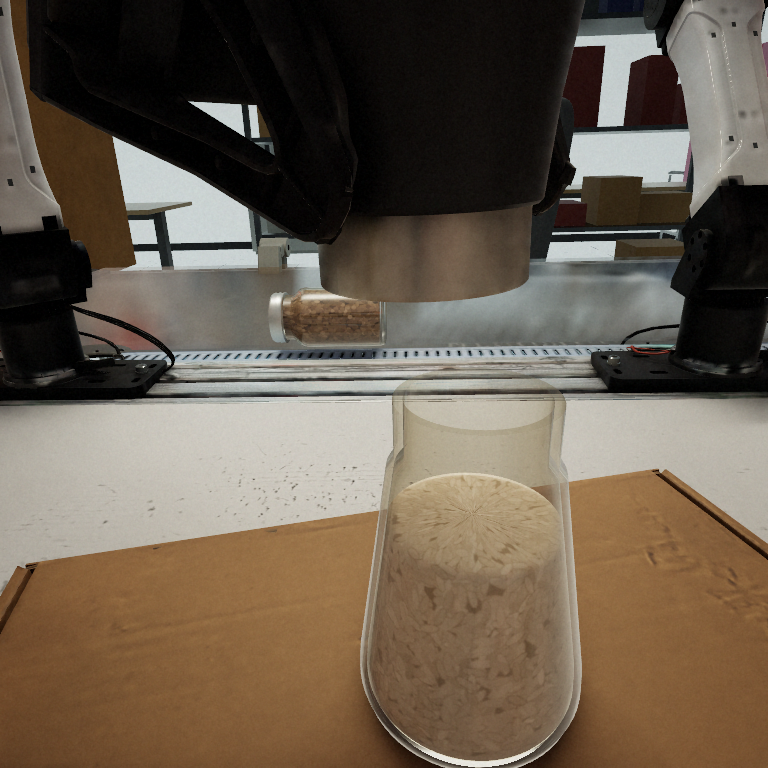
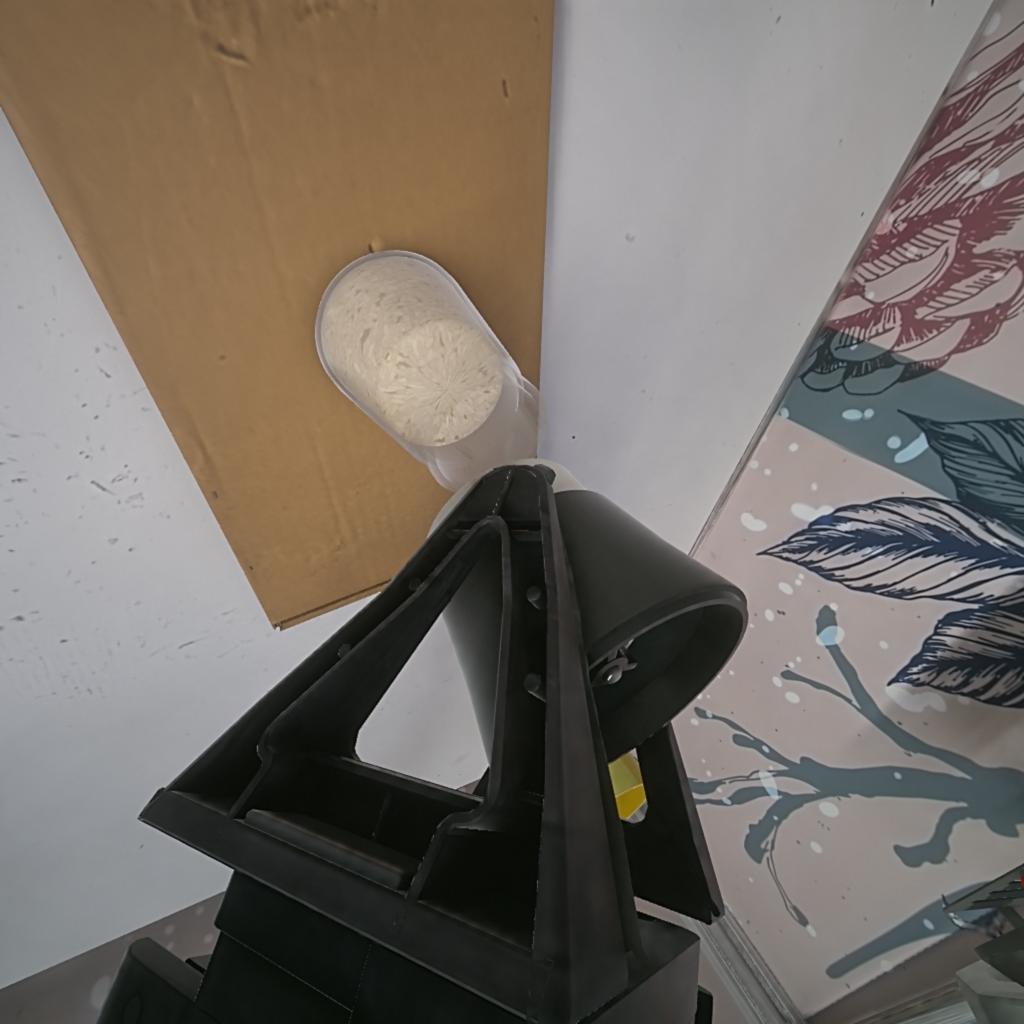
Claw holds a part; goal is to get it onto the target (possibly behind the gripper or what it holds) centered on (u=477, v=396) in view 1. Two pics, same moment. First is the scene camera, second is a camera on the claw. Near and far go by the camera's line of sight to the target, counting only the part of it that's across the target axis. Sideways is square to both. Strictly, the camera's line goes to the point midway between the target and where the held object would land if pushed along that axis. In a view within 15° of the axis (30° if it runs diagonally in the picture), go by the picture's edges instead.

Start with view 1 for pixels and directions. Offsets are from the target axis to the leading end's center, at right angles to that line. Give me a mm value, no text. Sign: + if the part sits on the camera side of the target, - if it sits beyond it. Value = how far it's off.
-5.6

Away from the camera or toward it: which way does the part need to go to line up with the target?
toward

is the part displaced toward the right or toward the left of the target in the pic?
toward the left

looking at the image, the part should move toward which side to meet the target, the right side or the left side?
the right side
